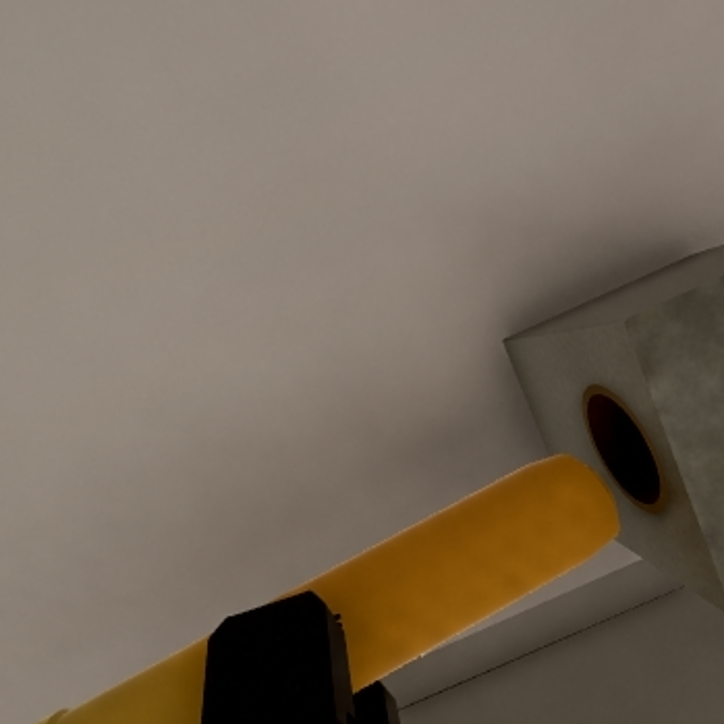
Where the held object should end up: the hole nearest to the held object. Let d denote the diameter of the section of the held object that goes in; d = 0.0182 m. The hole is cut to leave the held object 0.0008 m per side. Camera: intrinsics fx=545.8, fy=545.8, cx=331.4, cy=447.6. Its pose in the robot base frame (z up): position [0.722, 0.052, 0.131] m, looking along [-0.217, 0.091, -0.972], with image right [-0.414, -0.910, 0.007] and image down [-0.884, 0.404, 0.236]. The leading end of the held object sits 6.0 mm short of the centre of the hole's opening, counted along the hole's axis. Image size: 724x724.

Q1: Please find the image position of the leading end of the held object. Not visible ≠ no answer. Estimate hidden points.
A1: (594, 489)
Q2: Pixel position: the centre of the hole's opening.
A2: (620, 449)
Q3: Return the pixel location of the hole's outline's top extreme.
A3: (591, 396)
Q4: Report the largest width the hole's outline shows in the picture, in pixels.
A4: 124 px
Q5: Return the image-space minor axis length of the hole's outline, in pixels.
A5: 46 px
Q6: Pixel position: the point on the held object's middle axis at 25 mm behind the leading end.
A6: (465, 561)
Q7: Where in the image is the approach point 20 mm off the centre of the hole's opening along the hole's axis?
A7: (506, 497)
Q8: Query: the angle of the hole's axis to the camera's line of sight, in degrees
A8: 70 degrees
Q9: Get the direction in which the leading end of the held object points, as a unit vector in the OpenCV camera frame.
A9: [0.88, -0.47, 0.04]
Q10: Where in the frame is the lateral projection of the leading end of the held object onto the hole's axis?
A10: (586, 463)
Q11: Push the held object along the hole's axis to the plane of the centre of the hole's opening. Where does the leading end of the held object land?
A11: (629, 475)
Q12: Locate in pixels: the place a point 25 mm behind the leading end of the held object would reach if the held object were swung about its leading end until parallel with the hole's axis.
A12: (456, 547)
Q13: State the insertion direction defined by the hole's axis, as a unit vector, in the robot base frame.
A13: [0.00, -1.00, 0.00]
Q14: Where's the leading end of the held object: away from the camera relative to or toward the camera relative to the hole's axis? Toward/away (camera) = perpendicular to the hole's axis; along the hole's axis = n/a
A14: away
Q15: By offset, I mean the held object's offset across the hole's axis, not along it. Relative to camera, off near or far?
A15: Far
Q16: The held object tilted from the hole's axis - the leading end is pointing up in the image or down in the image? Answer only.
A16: up
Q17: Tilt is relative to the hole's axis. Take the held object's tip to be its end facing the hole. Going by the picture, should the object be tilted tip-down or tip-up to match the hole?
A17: tip-down
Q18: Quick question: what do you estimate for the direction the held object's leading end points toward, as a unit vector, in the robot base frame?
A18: [0.04, -0.99, -0.15]
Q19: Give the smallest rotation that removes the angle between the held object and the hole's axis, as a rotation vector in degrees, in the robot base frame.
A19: [-8, 0, -2]
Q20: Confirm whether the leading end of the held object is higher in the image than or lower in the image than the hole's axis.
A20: lower
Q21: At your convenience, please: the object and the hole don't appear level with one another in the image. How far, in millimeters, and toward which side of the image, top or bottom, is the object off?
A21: Toward the bottom, 4 mm
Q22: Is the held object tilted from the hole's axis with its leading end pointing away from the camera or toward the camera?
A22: away
